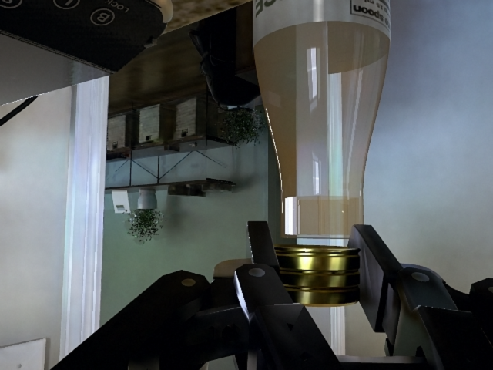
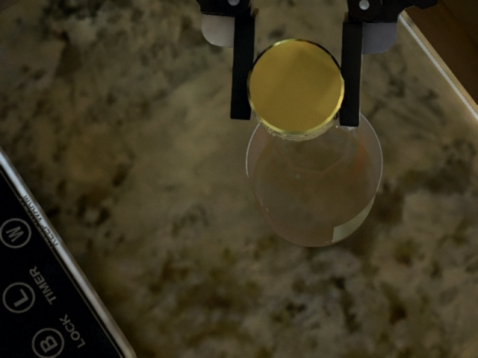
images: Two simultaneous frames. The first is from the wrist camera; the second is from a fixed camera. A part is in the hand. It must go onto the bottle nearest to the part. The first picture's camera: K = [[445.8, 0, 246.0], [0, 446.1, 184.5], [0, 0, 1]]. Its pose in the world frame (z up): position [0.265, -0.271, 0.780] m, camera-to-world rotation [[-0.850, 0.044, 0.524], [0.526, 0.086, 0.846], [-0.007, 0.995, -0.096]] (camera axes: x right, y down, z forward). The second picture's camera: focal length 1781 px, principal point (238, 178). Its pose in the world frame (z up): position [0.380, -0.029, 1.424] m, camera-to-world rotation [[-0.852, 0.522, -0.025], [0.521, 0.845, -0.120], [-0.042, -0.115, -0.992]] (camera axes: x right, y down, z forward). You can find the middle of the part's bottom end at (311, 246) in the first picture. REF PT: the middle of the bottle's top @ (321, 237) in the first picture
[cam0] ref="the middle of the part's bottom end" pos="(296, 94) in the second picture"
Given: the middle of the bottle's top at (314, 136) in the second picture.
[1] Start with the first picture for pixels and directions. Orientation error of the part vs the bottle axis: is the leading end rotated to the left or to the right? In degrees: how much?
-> 0.9° right
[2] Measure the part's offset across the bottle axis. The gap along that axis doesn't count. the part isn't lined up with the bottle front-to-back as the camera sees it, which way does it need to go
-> back, away from the camera
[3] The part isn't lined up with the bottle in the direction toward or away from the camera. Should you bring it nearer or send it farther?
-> Farther
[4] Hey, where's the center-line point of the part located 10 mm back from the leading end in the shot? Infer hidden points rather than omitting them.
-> (310, 274)
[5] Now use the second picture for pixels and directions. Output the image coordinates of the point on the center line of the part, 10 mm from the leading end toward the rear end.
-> (296, 90)
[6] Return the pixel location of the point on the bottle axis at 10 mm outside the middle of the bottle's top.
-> (314, 132)
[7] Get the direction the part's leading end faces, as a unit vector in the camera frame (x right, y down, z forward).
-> [0.06, 0.11, 0.99]
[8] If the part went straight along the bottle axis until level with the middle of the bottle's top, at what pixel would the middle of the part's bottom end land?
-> (296, 95)
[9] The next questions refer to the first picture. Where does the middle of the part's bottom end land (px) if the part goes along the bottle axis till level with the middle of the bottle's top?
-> (311, 238)
